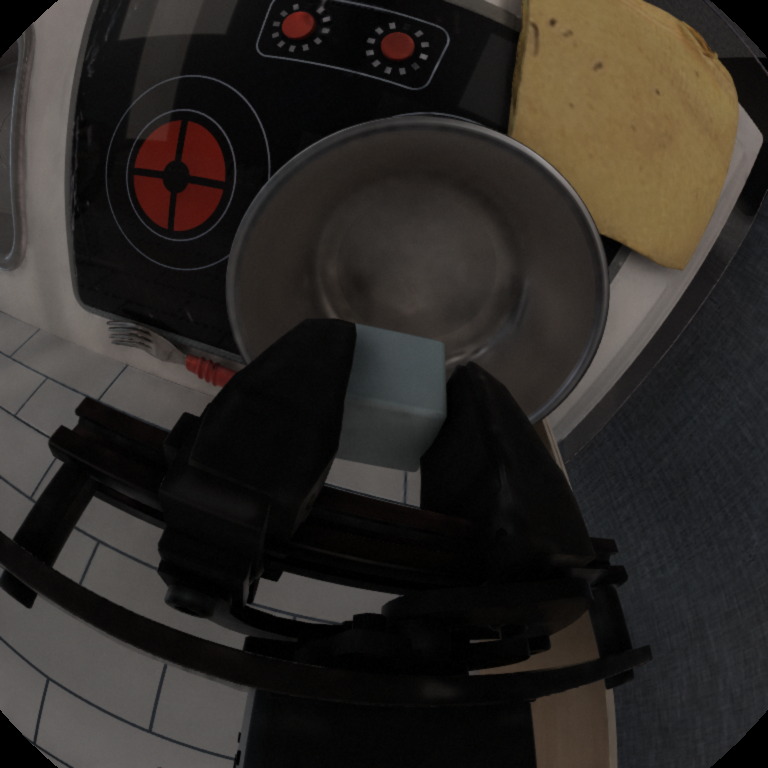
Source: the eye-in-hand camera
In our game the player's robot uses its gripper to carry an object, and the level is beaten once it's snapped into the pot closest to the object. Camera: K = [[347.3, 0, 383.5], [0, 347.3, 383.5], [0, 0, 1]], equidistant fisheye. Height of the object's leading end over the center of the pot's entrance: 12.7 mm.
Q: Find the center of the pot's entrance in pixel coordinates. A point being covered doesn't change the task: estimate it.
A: x=419, y=332
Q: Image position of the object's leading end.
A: x=388, y=364
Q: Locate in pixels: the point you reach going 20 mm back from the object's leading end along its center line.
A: x=380, y=425
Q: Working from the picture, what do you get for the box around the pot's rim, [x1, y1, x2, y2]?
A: [235, 129, 599, 454]
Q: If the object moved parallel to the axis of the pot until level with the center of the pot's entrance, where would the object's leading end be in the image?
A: x=391, y=339
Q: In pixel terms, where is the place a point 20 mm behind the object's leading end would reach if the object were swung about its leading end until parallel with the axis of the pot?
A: x=383, y=418
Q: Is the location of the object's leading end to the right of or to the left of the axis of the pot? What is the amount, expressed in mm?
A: Left, 8.2 mm
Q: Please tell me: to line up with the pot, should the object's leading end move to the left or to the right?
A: Right
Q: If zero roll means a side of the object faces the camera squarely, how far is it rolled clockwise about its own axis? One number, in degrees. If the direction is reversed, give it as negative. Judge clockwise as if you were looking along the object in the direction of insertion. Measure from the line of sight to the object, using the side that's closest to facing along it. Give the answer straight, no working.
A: 5.2
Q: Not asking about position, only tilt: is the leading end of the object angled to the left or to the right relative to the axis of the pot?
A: Right
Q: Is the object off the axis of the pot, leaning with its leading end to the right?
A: Yes
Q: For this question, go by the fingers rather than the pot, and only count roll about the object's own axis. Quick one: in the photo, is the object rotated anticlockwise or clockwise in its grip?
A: It's rotated anticlockwise in its grip.
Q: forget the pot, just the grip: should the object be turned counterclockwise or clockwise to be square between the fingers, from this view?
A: clockwise
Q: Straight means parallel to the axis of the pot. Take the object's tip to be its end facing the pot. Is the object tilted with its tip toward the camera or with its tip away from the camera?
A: It's tilted 6.4° with its tip toward the camera.
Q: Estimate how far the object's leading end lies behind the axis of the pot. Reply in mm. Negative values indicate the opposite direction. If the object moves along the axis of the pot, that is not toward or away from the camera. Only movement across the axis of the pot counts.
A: 2.8
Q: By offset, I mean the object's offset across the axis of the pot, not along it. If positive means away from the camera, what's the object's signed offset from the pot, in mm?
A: +2.8 mm
